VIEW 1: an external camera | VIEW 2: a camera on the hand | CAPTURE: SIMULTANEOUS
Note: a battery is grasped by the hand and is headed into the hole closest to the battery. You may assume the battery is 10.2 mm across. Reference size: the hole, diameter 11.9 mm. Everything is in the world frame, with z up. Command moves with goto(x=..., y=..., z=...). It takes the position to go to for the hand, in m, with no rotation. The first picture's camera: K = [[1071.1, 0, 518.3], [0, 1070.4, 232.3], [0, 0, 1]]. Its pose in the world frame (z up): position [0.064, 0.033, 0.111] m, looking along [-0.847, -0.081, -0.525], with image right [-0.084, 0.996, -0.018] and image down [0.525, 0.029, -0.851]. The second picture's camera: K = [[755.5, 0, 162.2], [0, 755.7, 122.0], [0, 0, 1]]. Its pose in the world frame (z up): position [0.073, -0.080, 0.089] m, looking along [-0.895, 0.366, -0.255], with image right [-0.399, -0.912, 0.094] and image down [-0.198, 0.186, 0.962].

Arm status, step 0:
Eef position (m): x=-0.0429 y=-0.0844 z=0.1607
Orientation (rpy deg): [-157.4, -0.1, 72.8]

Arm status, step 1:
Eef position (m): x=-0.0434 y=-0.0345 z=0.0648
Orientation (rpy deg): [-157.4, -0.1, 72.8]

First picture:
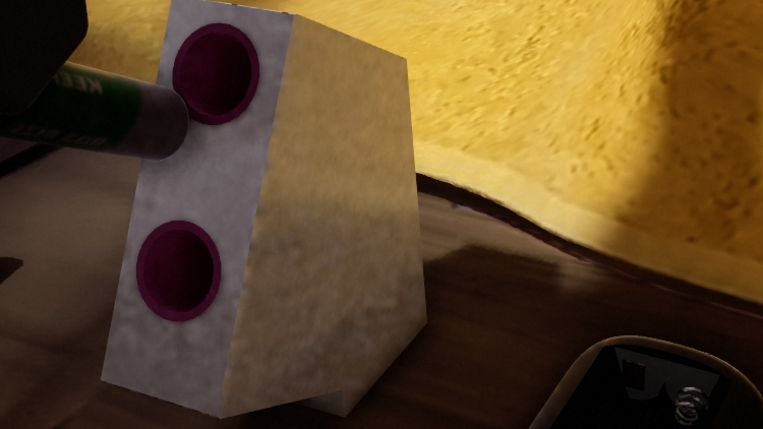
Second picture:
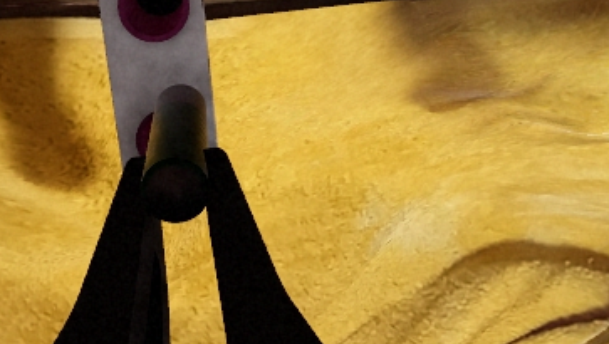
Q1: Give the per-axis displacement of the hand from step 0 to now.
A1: x=-0.0005 y=0.0499 z=-0.0959
